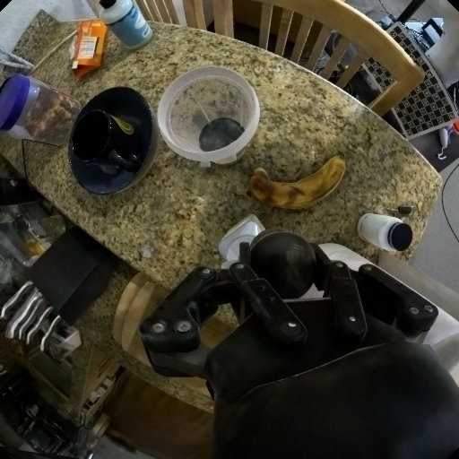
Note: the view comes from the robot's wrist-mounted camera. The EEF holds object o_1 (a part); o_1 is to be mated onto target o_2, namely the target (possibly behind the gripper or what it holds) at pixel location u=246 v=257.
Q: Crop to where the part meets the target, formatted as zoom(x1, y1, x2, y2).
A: zoom(200, 140, 370, 310)
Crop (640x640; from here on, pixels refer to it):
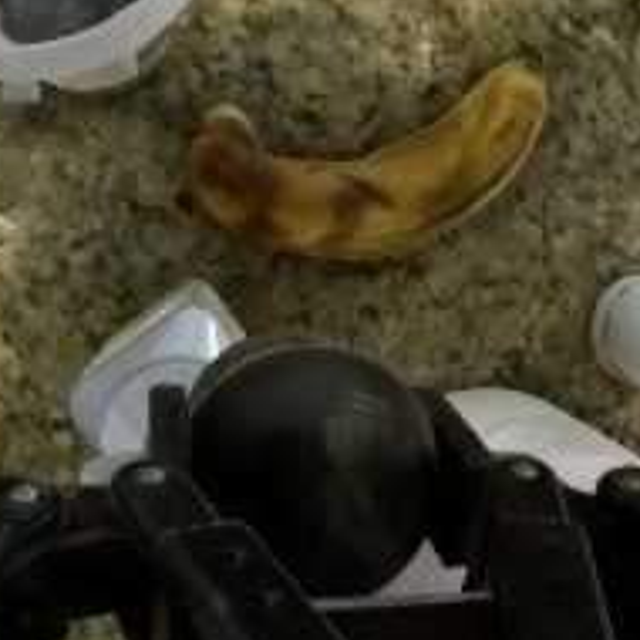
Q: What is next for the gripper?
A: Tilt the part's back end 4° left and 5° up in the image, pivoting on its leading end. Move the part 25 mm left and 13 mm down in the image. Then slide it straight on.
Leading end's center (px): [283, 433]
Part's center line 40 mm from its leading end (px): [320, 507]
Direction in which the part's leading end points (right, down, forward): [0.03, -0.22, 0.97]
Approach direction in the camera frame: [0.10, -0.14, 0.98]
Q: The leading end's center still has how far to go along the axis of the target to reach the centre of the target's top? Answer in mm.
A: Hard to tell from this far: about 30 to 54 mm. A closer look would help.
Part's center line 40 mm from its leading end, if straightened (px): [306, 491]
